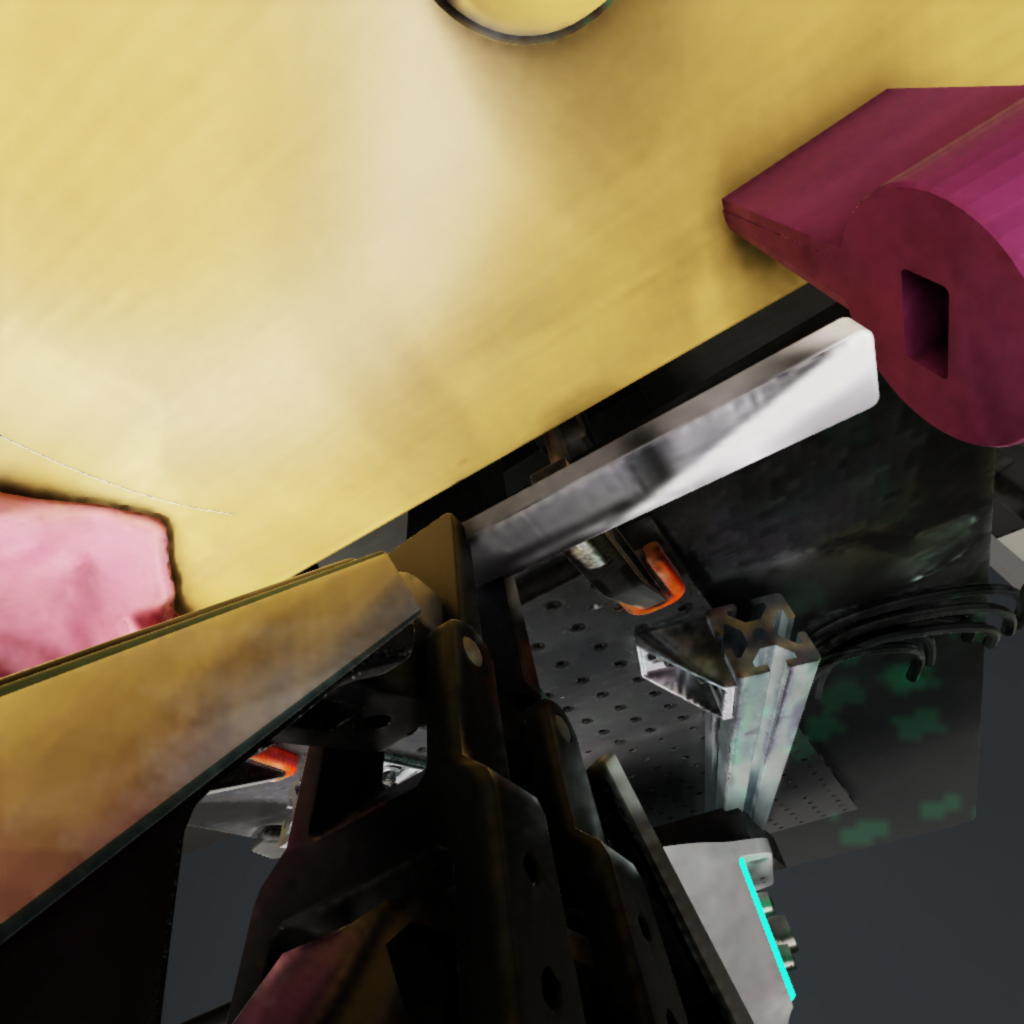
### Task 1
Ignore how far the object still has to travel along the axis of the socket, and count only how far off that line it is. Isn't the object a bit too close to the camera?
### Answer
Yes
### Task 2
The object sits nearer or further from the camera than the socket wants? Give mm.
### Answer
Nearer, 2.1 mm.
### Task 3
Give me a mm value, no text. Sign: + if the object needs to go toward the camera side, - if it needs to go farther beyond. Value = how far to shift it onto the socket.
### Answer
-2.1
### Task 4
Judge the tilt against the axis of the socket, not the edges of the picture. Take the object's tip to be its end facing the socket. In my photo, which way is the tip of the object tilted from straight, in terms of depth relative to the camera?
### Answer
Toward the camera
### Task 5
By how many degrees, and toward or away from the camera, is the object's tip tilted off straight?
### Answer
3.5 degrees, toward the camera.
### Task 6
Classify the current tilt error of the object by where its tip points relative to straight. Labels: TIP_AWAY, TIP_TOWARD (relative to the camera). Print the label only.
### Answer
TIP_TOWARD
